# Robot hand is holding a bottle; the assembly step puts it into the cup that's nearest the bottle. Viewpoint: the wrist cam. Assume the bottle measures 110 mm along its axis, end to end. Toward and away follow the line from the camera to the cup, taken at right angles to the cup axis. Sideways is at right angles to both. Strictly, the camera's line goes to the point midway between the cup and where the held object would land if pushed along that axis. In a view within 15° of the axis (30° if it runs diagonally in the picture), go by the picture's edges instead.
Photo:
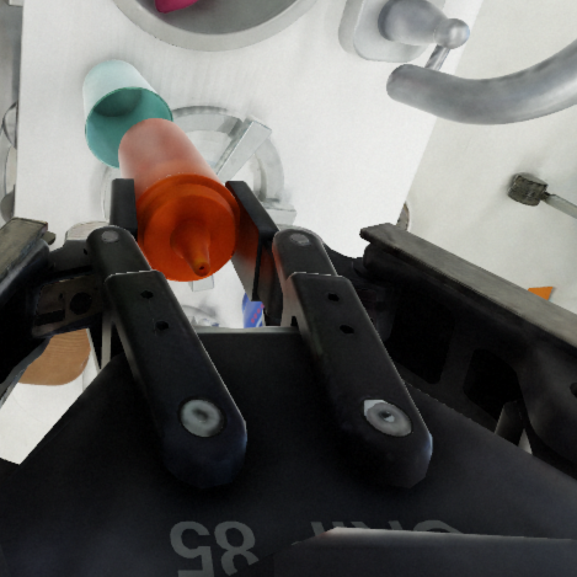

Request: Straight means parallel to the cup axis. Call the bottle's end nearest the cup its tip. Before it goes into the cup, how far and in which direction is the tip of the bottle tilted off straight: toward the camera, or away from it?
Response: 11° away from the camera
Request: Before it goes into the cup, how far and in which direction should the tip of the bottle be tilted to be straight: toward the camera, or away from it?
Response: 11° toward the camera
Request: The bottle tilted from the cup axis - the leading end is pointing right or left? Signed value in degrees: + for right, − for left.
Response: +1
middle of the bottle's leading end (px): [154, 152]
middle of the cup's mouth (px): [130, 129]
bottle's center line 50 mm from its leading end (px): [169, 190]
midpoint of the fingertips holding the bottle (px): [176, 205]
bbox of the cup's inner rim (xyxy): [87, 89, 171, 168]
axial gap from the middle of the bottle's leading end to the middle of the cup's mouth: 32.2 mm
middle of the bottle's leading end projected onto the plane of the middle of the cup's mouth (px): [141, 126]
